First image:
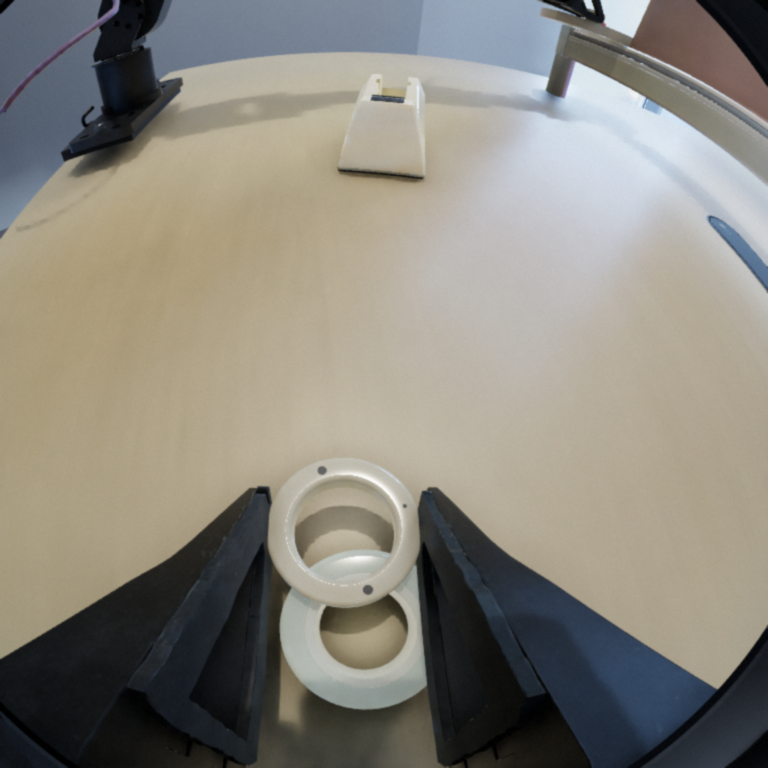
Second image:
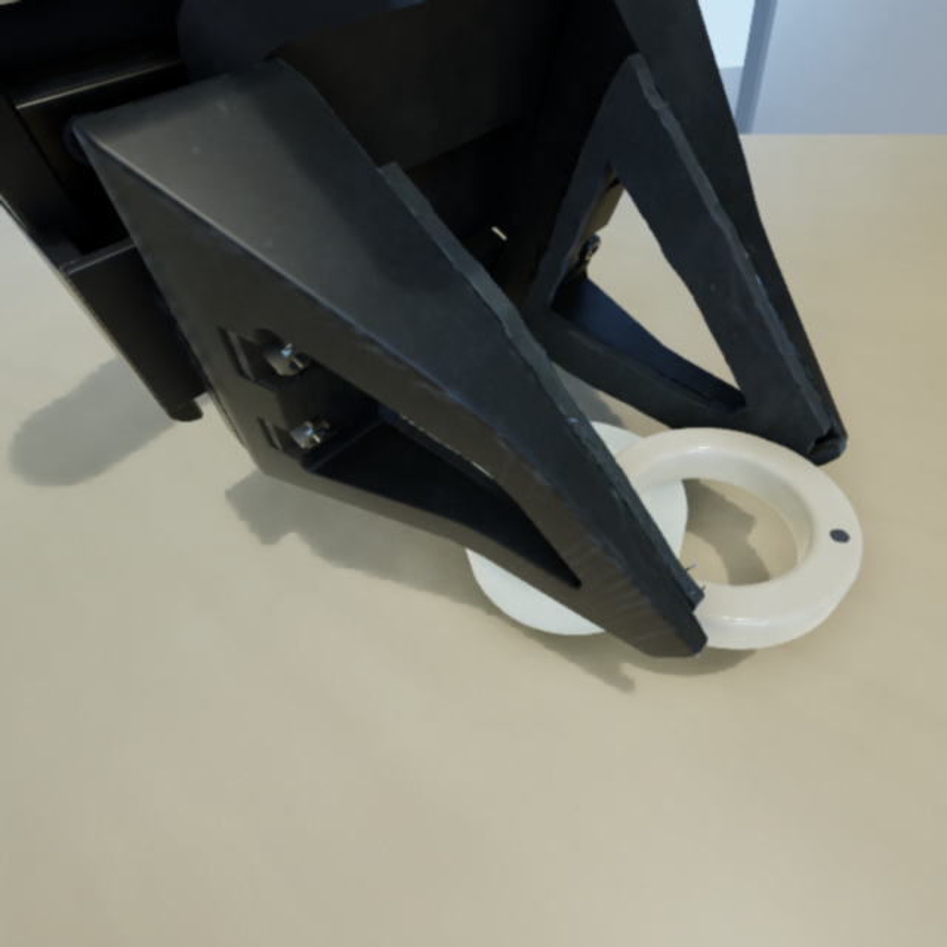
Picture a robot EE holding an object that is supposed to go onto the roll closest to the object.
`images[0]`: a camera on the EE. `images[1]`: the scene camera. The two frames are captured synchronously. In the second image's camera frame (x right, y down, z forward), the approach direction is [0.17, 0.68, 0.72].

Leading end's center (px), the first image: (344, 535)
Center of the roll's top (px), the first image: (365, 630)
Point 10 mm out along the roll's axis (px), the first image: (367, 632)
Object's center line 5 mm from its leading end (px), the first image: (343, 531)
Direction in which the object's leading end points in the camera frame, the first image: [-0.07, 0.56, 0.82]
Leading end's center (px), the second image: (706, 539)
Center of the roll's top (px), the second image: (566, 491)
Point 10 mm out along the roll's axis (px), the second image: (564, 455)
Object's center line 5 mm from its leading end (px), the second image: (712, 521)
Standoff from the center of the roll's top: 1 mm
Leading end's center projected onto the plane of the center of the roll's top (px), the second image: (705, 541)
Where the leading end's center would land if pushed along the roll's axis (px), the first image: (344, 535)
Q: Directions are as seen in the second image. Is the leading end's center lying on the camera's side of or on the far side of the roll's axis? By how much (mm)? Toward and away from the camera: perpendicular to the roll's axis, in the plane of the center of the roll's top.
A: Camera's side, 8 mm
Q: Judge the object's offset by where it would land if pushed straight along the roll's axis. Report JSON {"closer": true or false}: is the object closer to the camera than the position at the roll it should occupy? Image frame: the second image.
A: {"closer": true}
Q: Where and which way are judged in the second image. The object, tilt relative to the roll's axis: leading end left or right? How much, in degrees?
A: Left, 0.6 deg
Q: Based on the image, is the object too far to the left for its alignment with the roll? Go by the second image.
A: No
